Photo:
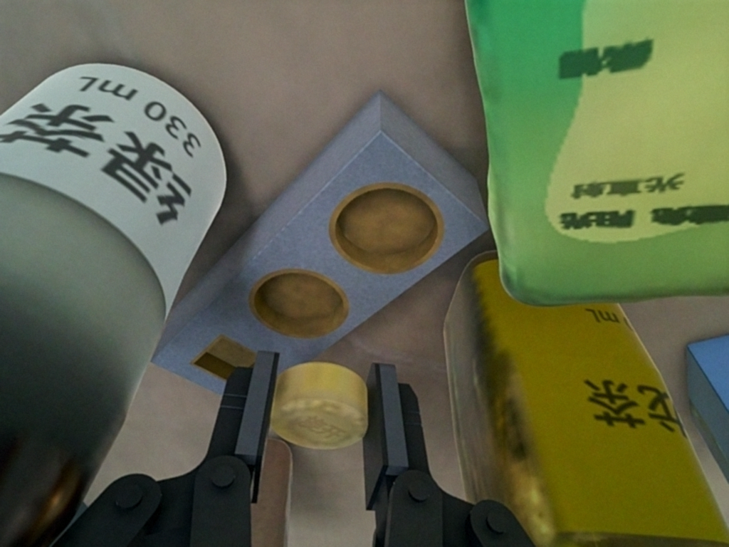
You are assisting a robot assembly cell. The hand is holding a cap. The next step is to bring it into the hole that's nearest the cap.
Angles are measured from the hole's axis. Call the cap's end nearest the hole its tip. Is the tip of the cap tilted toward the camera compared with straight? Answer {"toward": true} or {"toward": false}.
{"toward": true}

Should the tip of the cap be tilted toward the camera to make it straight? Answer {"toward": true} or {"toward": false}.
{"toward": false}

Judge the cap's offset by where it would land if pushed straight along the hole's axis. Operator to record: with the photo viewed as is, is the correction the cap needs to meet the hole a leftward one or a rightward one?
Leftward

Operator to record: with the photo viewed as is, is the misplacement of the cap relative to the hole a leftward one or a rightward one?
Rightward
